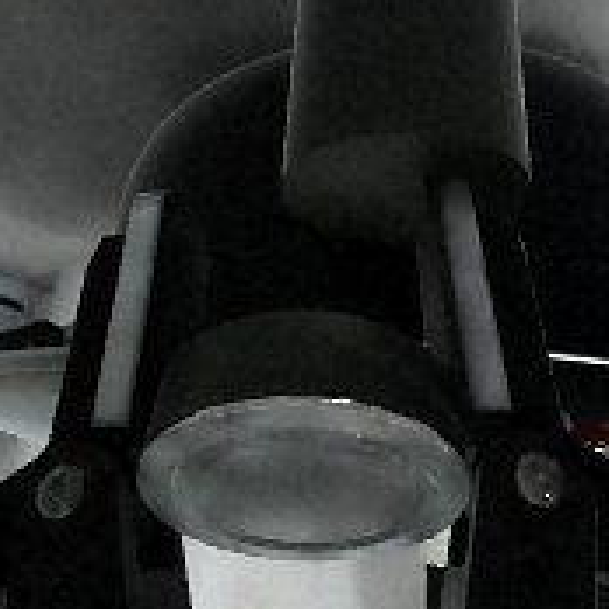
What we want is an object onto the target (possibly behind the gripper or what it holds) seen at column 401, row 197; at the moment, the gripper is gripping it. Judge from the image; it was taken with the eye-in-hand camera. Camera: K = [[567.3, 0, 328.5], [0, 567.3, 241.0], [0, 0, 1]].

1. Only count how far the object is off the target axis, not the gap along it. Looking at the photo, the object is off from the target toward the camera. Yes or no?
Yes
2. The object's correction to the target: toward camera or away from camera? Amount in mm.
Away from camera, 3.1 mm.
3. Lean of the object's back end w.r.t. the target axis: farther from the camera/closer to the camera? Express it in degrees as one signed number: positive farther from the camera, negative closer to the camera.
-28
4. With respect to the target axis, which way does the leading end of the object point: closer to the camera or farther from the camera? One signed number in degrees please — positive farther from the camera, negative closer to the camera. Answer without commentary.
+28
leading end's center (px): (307, 407)
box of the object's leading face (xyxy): [161, 310, 454, 477]
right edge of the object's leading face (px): (454, 409)
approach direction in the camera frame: [0.06, -0.93, 0.36]
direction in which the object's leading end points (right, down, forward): [0.02, -0.66, 0.75]
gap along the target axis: 34.7 mm
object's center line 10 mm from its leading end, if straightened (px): (302, 484)
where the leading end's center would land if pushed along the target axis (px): (323, 185)
